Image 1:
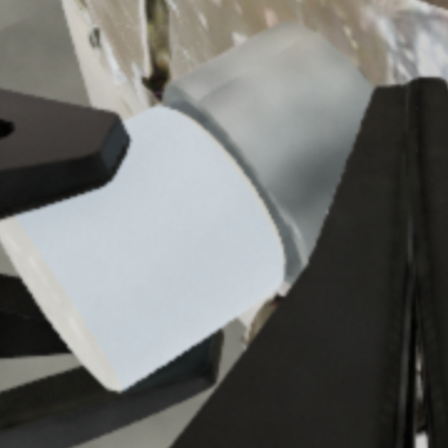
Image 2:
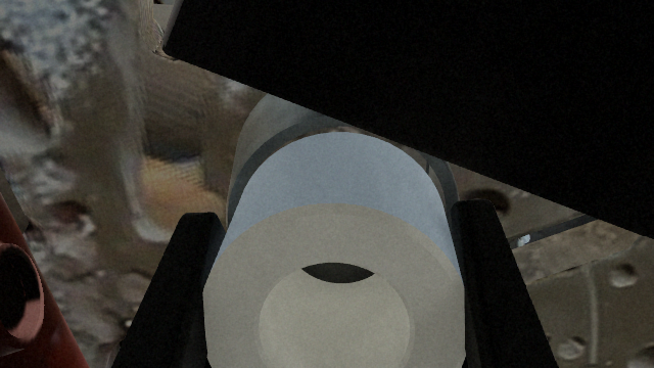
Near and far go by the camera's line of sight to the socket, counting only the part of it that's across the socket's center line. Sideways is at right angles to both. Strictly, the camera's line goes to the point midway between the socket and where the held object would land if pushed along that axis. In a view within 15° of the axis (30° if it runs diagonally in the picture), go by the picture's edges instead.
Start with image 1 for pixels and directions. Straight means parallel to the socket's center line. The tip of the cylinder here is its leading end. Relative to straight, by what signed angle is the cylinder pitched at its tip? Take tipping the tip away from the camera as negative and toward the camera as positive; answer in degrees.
-8°

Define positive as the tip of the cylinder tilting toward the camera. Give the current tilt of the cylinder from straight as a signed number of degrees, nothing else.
-8

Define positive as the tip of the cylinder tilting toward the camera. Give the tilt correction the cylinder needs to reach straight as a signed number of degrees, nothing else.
8
